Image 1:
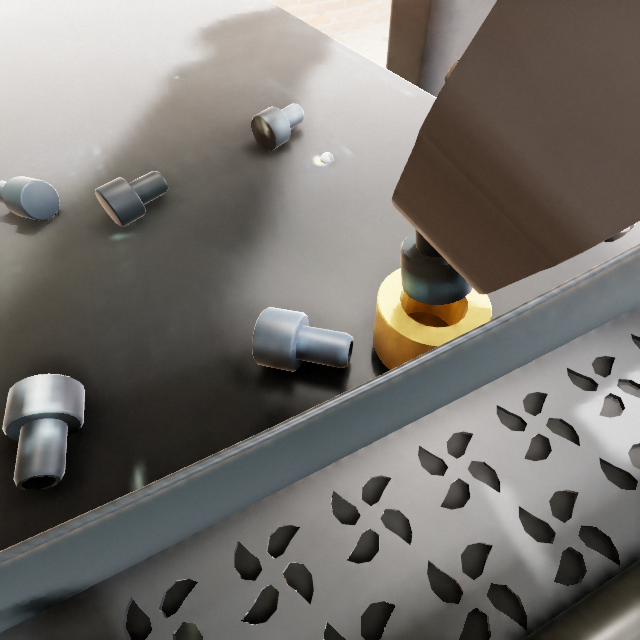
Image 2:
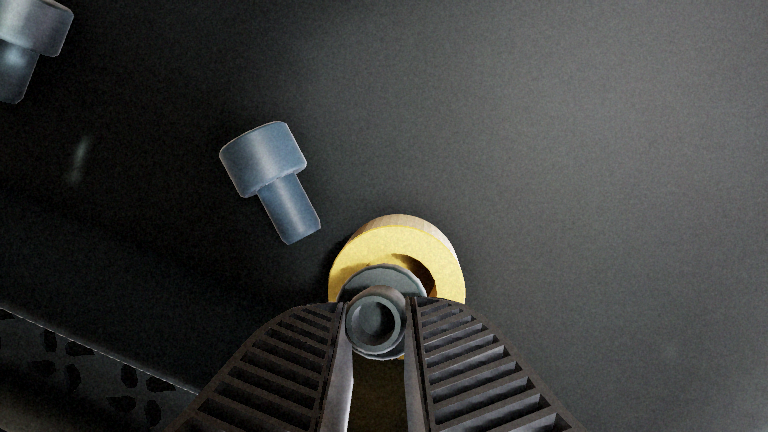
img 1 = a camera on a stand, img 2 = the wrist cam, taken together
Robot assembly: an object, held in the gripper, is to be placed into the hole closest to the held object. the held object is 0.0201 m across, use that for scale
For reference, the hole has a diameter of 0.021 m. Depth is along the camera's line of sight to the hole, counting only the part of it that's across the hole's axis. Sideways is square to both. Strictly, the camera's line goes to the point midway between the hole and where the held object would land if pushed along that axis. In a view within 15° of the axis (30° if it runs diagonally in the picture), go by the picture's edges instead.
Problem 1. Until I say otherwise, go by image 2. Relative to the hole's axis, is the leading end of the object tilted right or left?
right
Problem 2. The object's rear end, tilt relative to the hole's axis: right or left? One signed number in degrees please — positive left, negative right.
3
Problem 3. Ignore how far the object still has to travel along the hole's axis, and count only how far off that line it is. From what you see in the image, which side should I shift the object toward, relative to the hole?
The right
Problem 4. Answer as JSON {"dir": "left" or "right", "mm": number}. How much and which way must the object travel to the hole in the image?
{"dir": "right", "mm": 1.9}
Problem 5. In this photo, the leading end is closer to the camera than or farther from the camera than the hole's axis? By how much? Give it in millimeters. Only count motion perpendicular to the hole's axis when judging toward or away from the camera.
0.5 mm farther
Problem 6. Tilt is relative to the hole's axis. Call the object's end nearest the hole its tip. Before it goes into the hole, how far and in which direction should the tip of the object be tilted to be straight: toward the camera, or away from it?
11° toward the camera
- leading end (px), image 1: (436,283)
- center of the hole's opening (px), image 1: (433,300)
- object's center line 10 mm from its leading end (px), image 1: (437,256)
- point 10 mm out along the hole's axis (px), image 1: (440,278)
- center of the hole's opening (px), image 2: (395,294)
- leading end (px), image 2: (385,305)
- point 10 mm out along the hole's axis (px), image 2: (393,305)
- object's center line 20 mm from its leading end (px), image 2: (378,316)
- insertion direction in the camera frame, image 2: [0.06, -0.13, 0.99]
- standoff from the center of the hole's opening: 9.6 mm
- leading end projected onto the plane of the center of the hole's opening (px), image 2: (387,294)
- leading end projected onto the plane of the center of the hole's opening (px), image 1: (430,304)
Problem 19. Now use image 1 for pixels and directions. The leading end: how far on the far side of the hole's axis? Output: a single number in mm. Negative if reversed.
-1.9
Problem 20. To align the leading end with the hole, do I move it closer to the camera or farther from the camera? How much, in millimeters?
1.9 mm farther
